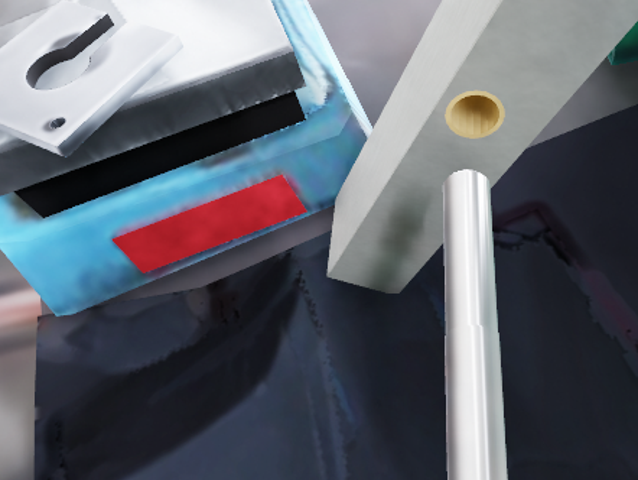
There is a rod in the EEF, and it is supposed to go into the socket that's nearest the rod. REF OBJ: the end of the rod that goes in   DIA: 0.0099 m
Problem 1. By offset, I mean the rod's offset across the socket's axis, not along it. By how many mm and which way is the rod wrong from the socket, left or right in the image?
2.3 mm left
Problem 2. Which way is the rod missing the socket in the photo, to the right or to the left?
It's missing it to the left.
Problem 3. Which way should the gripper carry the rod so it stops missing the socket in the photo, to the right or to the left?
It should carry it to the right.
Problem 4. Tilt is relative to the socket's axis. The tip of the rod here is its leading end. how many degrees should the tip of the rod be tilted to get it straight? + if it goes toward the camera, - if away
-6°
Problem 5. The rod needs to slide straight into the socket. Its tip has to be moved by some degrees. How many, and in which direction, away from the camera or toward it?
6 degrees, away from the camera.
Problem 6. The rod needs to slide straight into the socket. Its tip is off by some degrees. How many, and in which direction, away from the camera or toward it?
6 degrees, toward the camera.
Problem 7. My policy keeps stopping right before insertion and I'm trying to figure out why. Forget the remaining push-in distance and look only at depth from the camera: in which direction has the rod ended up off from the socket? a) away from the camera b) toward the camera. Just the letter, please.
b
